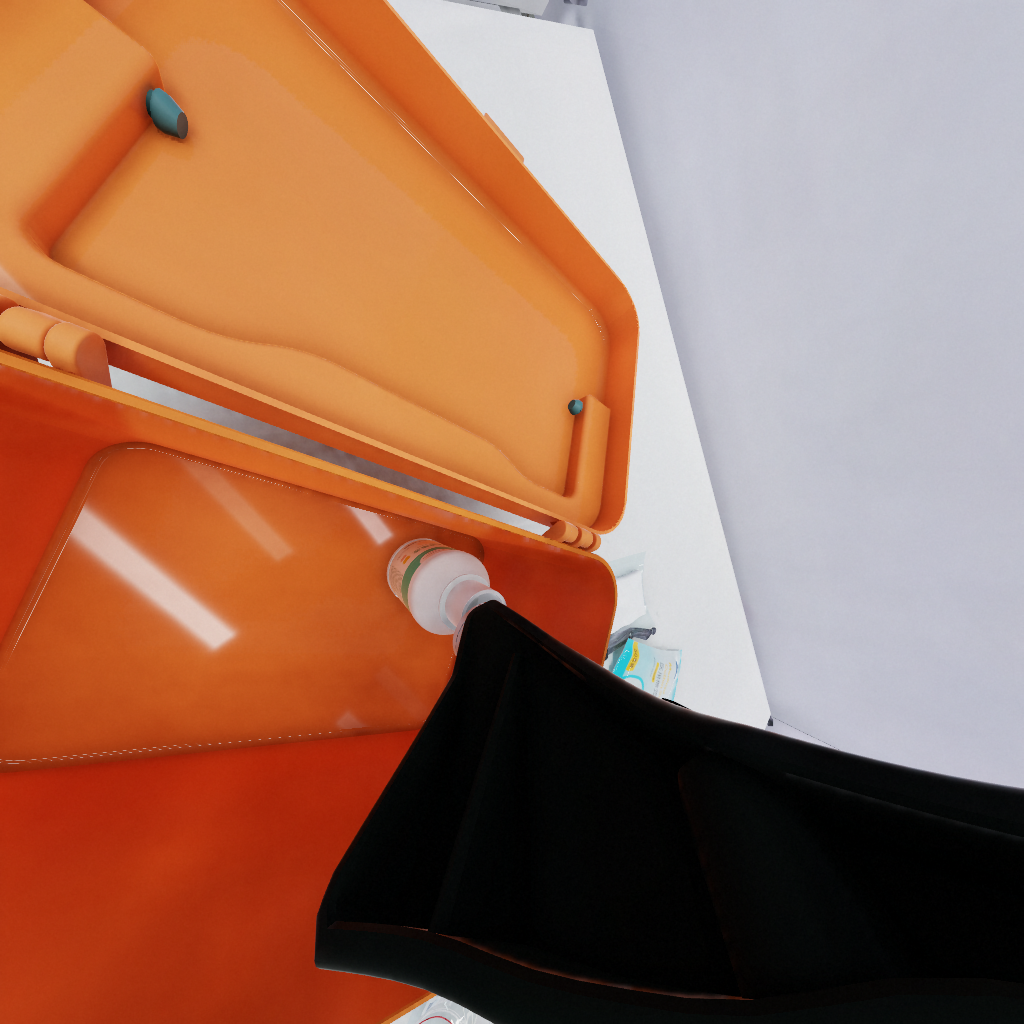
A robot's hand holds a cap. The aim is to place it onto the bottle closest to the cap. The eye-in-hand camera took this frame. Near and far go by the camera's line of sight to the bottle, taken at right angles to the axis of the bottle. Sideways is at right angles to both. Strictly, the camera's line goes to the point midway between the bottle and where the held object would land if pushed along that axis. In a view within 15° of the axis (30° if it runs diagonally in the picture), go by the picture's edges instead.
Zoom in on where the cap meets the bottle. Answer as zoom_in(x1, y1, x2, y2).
zoom_in(360, 550, 520, 710)
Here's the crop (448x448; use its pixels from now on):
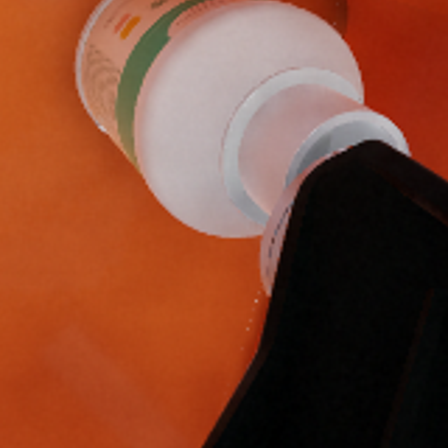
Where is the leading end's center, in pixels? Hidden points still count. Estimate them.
[348, 234]
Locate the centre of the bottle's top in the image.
[350, 183]
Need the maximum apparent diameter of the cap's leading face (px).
199 px
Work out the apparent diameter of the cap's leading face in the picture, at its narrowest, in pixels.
148 px
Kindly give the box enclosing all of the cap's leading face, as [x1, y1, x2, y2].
[259, 144, 428, 325]
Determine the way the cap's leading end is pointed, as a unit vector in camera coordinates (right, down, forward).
[-0.51, -0.12, 0.85]
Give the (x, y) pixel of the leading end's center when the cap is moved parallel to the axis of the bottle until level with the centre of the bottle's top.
[332, 221]
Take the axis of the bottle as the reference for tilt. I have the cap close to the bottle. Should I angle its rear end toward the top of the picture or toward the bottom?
Top
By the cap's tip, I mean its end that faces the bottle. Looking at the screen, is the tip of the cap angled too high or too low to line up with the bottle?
Too high
